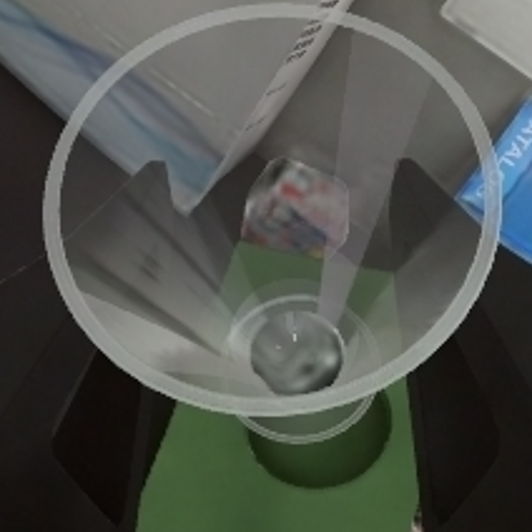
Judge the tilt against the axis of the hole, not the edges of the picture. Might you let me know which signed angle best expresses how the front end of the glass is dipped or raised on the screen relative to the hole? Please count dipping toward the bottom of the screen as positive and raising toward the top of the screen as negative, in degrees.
-4°

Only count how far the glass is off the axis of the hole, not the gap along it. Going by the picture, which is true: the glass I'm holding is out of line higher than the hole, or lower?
higher

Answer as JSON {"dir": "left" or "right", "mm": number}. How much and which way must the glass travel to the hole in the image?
{"dir": "right", "mm": 4.8}

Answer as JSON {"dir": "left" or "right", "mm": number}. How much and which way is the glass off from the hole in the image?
{"dir": "left", "mm": 4.8}
